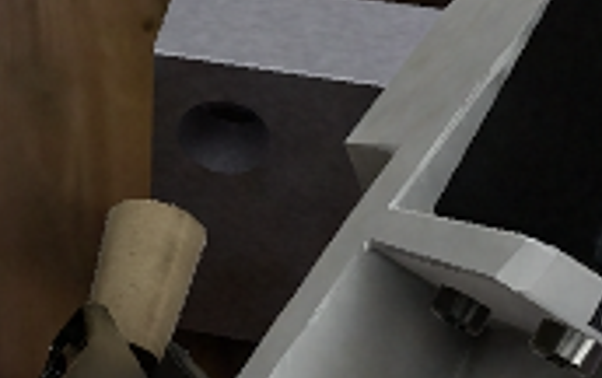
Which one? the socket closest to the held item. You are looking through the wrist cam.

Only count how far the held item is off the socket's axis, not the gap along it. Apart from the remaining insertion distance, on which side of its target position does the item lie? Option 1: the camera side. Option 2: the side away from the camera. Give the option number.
1
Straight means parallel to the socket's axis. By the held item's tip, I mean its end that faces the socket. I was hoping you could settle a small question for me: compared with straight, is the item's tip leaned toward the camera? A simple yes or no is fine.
Yes
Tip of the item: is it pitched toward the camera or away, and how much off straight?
Toward, 12°
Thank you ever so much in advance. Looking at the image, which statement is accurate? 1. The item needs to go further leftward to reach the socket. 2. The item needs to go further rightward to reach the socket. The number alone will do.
2
